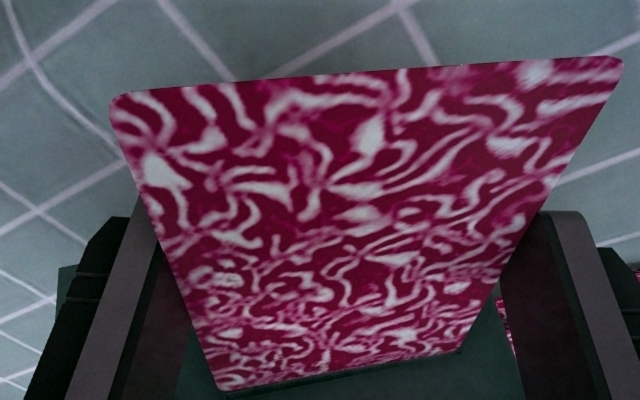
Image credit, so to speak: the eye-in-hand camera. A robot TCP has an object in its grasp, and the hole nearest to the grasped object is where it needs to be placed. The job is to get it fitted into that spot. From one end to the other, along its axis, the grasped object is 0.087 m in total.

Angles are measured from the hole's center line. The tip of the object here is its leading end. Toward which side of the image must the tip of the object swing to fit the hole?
Right
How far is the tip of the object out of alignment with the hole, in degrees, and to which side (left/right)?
5 degrees, left
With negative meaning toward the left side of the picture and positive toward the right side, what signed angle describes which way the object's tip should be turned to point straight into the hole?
+5°
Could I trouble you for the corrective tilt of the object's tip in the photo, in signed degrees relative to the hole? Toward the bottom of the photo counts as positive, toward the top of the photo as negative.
-9°
